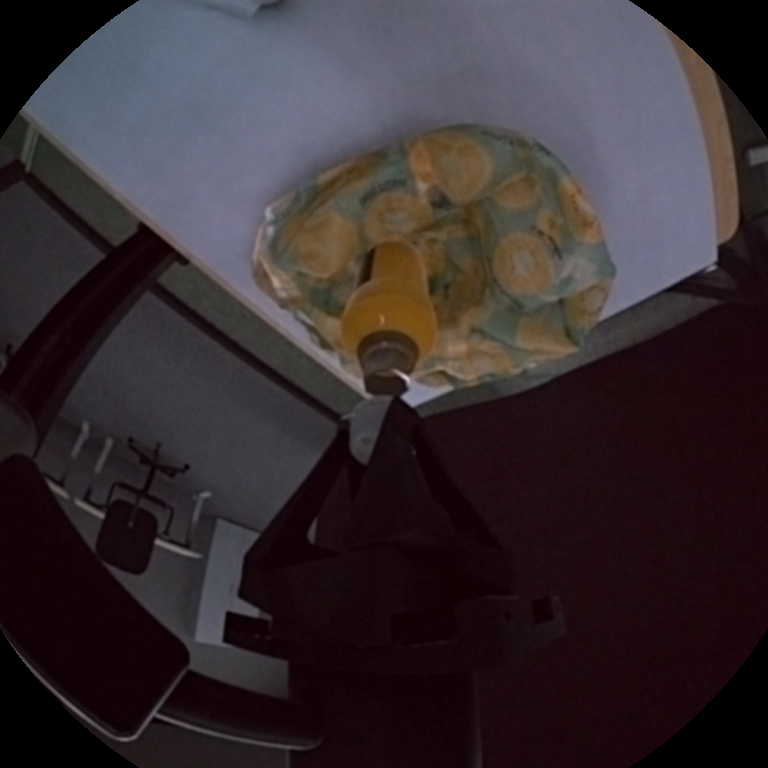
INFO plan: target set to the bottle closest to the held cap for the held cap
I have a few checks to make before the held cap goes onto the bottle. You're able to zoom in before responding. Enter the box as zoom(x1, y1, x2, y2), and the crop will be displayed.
zoom(340, 340, 440, 440)
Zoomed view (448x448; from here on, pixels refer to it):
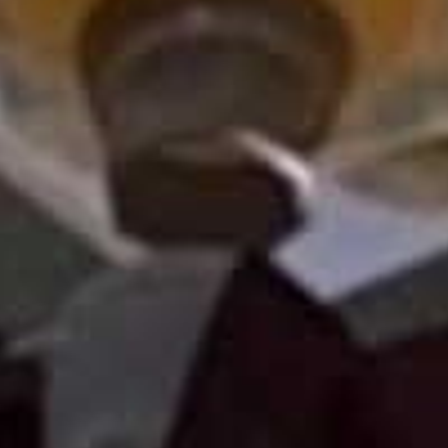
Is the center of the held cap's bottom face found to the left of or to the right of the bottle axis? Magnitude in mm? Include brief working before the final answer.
Leading end at [197, 353], bottle at [208, 203]
Gap along the axis ≈ 21.1 mm
Pushed straight on, it lands at [204, 204]
Its miss has a component of 3.2 px to the left
Scale that way ≈ 8.55 px/mm
Offset = 3.2 / 8.55 = 0.4 mm
Final answer: left, 0.4 mm
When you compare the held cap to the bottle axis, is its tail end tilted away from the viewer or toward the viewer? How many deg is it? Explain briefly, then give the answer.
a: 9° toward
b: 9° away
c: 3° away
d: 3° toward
If it were straight, the held cap would be seen about 56° from end-on
It's seen about 47° from end-on
Its tail end leans 56 - 47 = 9° toward the viewer, so its leading end points away from the viewer
Final answer: a
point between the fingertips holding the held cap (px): [164, 360]
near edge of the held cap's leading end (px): [202, 247]
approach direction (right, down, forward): [0.04, -0.76, 0.65]
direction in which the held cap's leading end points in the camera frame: [0.03, -0.65, 0.76]
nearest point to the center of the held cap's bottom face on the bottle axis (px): [201, 352]
